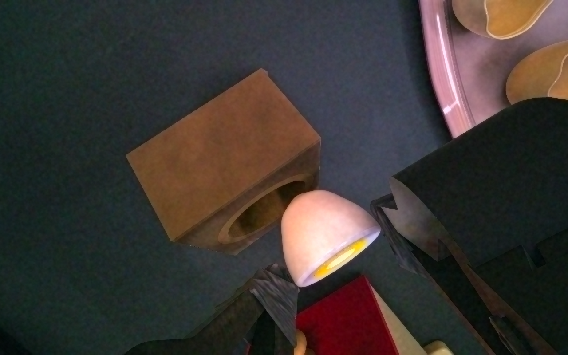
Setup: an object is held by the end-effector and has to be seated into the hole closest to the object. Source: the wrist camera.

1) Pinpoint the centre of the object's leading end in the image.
(297, 197)

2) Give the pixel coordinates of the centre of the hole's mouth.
(268, 210)

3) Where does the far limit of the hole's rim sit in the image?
(276, 217)

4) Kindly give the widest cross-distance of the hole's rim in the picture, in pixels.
92 px

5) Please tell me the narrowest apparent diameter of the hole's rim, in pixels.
25 px

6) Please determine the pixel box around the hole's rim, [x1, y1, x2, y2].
[228, 180, 305, 237]

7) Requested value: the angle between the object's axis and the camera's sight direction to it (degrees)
67°

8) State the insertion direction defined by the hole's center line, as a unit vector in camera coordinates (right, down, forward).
[-0.57, -0.76, 0.32]

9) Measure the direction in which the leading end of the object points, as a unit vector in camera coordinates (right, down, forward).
[-0.51, -0.73, 0.46]

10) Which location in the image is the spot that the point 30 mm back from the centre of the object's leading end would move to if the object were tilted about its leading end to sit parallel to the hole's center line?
(340, 255)

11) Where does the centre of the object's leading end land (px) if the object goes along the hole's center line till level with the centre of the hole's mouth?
(293, 191)

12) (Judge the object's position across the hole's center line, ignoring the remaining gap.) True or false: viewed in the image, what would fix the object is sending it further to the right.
False

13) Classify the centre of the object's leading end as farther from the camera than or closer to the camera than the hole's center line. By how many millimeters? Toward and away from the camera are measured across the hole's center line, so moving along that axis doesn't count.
Closer, 0.6 mm

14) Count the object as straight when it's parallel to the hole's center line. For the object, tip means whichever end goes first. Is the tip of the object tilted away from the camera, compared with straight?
Yes

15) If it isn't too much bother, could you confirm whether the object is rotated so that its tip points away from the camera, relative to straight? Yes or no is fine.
Yes
